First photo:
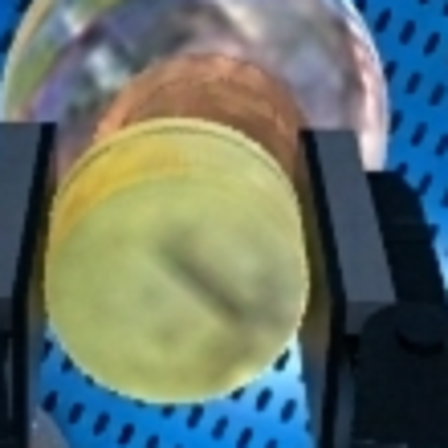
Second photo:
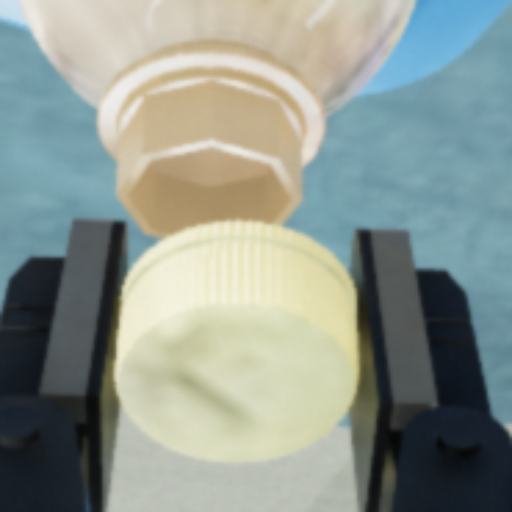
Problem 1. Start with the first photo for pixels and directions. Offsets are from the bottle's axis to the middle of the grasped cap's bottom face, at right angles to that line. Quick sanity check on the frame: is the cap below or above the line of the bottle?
Below

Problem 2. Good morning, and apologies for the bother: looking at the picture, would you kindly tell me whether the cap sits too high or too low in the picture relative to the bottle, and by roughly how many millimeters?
Too low, by 1.7 mm

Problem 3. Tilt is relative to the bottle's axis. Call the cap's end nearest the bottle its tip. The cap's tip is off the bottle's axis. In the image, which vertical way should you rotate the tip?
Down

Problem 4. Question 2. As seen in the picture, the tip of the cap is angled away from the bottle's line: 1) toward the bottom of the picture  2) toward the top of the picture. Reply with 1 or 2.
2

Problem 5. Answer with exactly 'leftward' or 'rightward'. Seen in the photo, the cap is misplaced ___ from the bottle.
leftward

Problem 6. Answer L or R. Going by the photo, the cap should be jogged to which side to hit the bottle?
R

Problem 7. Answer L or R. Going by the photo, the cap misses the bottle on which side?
L
